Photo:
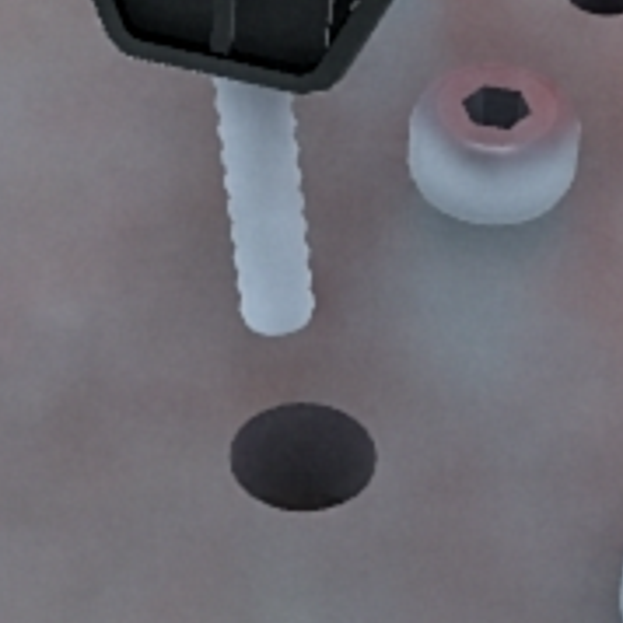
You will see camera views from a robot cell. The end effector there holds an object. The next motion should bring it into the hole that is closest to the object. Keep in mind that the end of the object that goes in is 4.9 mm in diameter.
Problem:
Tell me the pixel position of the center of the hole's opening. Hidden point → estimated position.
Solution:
(302, 456)
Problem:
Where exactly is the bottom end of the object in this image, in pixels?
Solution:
(278, 316)
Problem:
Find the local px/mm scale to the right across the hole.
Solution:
14.8
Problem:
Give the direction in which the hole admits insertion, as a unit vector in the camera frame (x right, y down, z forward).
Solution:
[0.01, 0.69, 0.72]
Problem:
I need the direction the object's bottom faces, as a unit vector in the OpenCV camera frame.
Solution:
[0.10, 0.82, 0.57]
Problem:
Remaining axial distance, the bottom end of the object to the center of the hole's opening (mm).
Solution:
8 mm
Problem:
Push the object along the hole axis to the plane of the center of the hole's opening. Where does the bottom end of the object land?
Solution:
(277, 404)
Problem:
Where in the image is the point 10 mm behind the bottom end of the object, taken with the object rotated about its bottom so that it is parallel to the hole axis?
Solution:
(279, 203)
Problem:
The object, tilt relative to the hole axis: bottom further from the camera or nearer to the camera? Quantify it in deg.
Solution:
11° nearer
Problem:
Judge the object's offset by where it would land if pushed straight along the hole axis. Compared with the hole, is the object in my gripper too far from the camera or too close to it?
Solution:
It's too far from the camera.
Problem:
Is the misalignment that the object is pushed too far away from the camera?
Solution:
Yes
